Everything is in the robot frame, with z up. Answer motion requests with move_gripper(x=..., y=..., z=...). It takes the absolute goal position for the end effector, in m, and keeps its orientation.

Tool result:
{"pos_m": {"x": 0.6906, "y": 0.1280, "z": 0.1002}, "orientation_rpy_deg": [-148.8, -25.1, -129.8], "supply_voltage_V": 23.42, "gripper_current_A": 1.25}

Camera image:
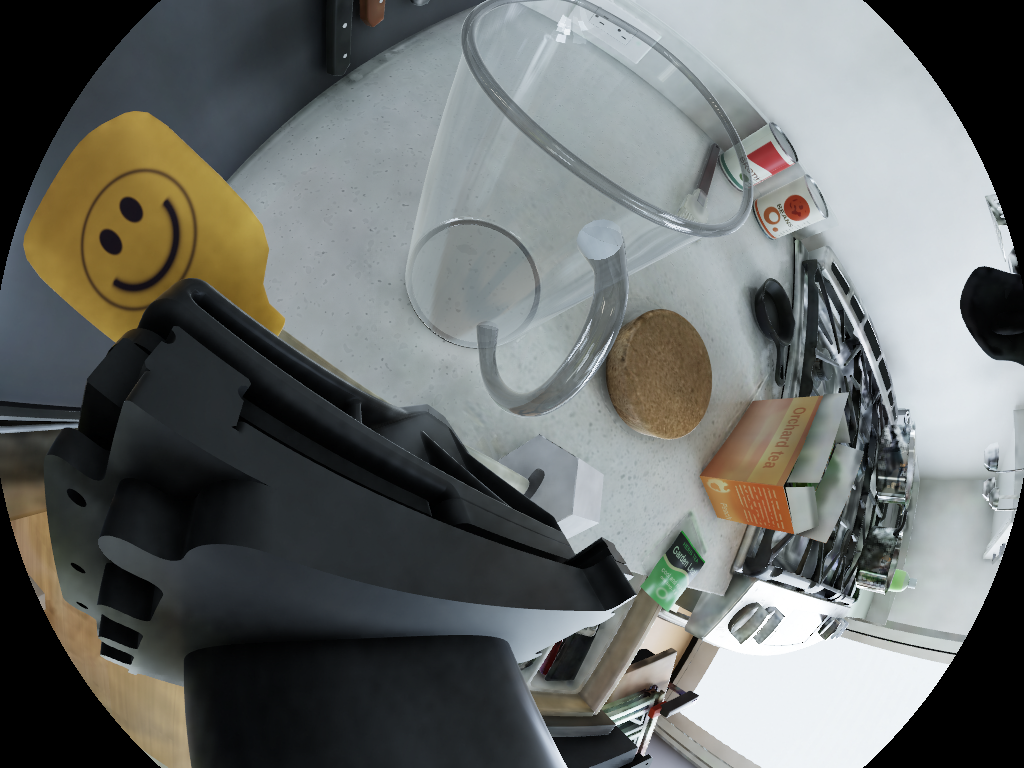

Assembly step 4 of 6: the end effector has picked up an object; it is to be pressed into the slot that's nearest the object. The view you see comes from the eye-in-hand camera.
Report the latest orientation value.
[-148.8, -25.1, -129.8]
